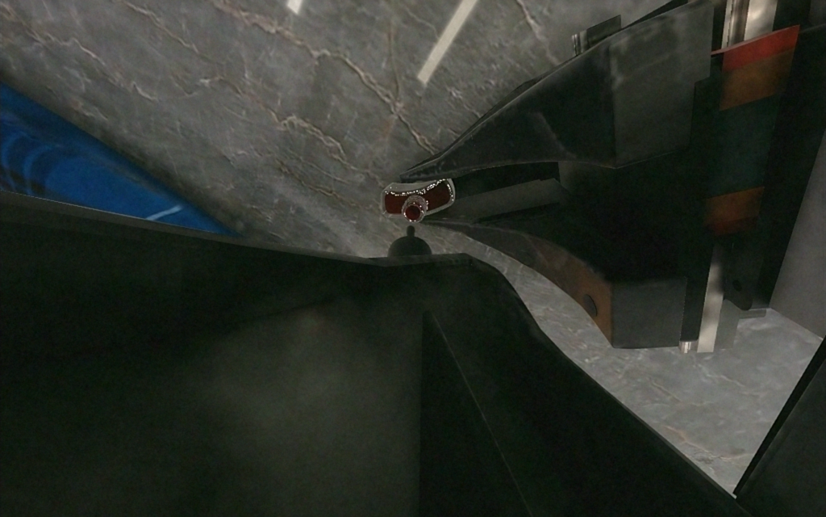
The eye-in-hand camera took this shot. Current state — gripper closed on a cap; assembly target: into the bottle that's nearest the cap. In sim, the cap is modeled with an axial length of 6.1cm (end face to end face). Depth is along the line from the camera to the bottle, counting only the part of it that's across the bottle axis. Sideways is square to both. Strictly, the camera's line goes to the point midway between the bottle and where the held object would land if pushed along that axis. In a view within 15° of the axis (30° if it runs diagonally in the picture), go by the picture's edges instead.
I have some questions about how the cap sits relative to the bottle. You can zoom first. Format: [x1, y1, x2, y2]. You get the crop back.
[350, 180, 450, 280]
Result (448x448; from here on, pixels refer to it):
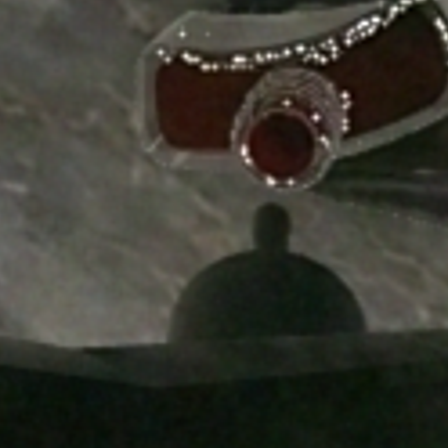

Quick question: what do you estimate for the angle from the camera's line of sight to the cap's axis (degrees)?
22°

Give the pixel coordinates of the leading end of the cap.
[270, 216]

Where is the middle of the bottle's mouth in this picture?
[281, 146]

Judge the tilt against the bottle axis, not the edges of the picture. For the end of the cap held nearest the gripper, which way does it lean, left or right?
right

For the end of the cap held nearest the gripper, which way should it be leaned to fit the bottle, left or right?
left

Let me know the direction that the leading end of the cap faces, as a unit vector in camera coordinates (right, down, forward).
[0.01, -0.48, 0.88]

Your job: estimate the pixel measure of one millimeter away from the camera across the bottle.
8.7

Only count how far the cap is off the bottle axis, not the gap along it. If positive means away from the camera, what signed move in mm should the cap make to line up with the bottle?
+0.7 mm

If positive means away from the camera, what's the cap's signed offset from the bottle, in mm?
-0.7 mm

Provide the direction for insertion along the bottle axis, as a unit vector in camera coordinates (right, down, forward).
[0.13, -0.47, 0.87]

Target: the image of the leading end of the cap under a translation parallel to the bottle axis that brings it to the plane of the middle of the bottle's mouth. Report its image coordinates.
[296, 146]

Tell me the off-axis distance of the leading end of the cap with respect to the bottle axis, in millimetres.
1.7 mm
